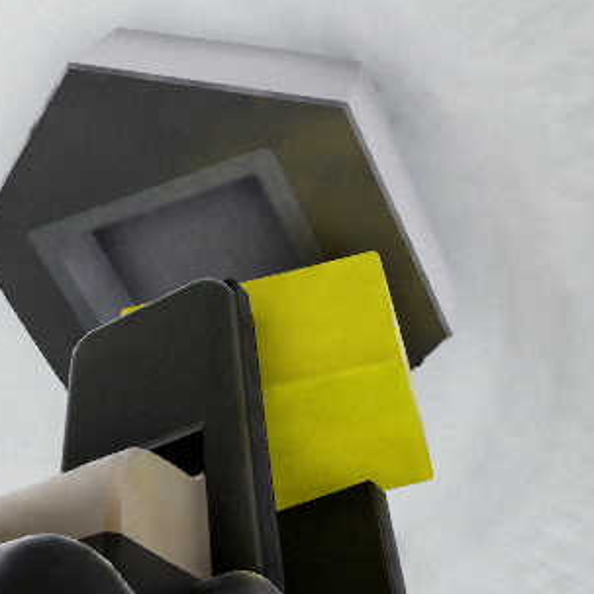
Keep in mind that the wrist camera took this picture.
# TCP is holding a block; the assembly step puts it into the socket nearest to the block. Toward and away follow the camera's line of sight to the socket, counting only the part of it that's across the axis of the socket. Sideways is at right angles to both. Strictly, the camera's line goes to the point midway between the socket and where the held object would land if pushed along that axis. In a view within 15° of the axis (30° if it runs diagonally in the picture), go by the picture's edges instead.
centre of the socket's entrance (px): (193, 293)
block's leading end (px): (274, 346)
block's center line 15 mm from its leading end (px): (281, 441)
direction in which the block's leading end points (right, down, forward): [-0.06, -0.52, 0.85]
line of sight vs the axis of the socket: 39°
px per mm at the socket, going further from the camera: 5.4
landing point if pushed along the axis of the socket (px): (290, 301)
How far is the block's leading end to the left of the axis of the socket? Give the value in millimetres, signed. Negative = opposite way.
-13.0
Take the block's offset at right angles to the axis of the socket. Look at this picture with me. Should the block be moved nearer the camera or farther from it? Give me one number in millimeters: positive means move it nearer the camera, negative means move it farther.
-5.7 mm
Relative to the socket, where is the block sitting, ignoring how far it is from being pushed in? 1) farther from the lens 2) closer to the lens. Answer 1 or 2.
2
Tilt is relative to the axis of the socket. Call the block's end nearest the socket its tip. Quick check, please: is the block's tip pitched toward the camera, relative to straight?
Yes
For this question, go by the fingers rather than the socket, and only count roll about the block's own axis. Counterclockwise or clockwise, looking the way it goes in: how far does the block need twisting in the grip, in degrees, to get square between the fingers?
counterclockwise, 15 degrees
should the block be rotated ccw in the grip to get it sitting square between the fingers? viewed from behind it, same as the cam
yes
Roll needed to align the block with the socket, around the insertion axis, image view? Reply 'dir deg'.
ccw 11
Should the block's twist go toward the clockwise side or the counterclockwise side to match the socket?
counterclockwise
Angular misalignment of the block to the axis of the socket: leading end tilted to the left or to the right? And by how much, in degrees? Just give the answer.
left, 18°
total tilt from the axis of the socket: 19°
